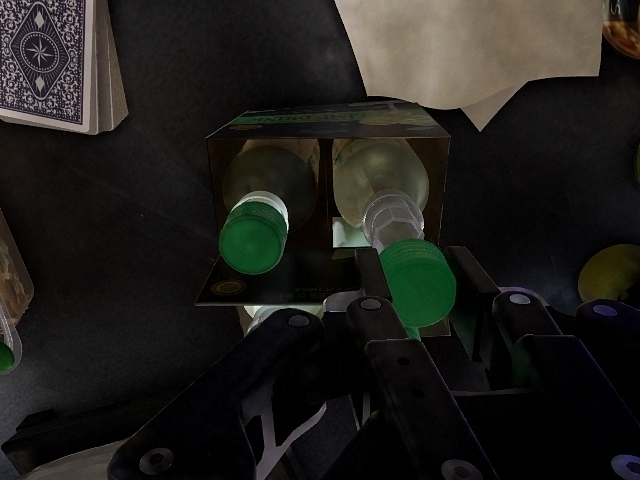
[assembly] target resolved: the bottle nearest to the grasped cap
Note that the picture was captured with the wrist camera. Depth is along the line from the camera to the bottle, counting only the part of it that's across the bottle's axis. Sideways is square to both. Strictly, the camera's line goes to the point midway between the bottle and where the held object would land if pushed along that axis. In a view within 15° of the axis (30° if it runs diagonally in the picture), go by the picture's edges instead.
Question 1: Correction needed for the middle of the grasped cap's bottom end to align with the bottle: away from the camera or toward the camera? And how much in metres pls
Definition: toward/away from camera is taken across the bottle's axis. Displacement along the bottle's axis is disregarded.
Toward, 0.0021 m
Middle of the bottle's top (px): [398, 241]
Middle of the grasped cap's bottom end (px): [408, 270]
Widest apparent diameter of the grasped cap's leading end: 73 px
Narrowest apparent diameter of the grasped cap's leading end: 64 px
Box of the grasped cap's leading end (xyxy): [372, 236, 444, 302]
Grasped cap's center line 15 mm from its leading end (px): [416, 291]
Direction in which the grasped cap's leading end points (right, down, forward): [-0.01, -0.38, 0.92]
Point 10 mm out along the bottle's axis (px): [401, 252]
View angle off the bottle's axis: 24 deg
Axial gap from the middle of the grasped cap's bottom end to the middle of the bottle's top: 0.0209 m
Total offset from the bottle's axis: 0.0022 m
